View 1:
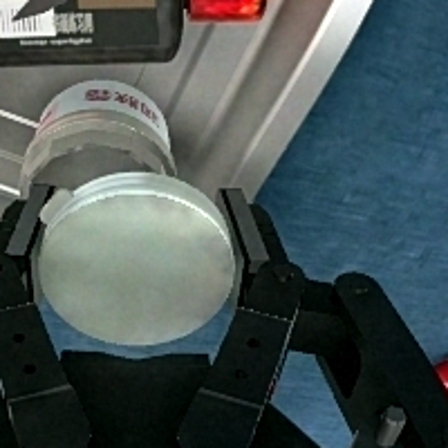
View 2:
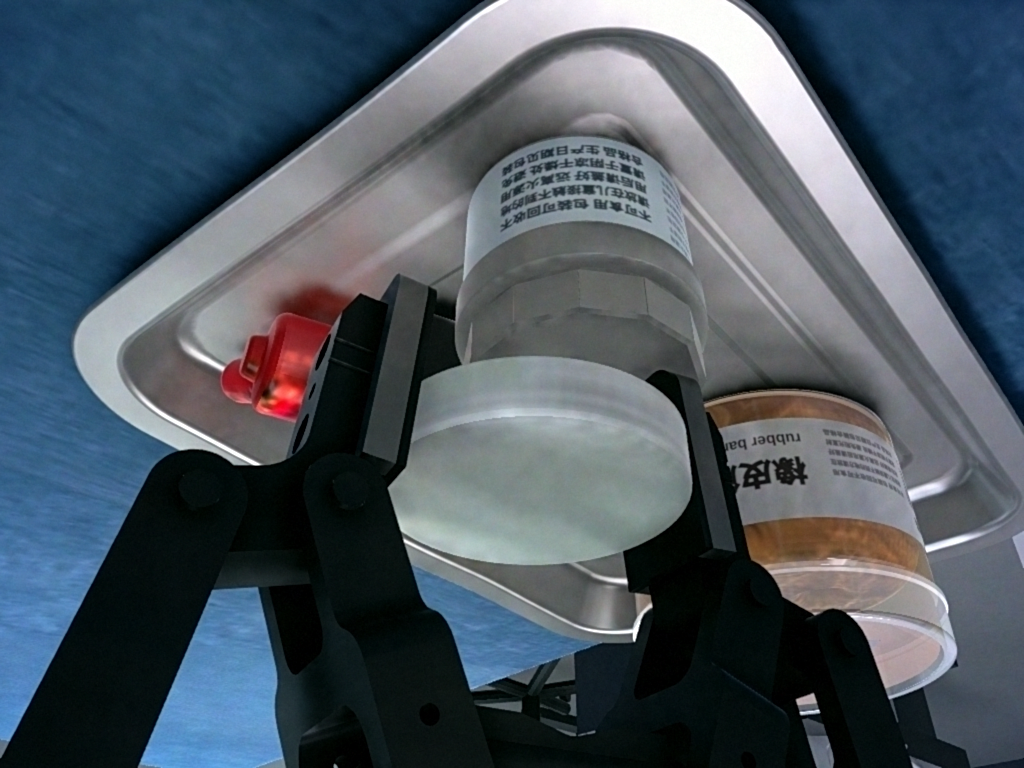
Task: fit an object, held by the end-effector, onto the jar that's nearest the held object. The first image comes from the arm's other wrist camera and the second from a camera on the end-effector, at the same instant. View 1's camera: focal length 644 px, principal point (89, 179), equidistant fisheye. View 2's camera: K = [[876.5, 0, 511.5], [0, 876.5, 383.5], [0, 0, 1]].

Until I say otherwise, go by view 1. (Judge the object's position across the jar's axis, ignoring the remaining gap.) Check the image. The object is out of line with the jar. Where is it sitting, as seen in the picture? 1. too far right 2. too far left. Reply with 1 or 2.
1
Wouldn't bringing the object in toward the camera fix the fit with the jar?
Yes
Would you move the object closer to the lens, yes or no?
Yes
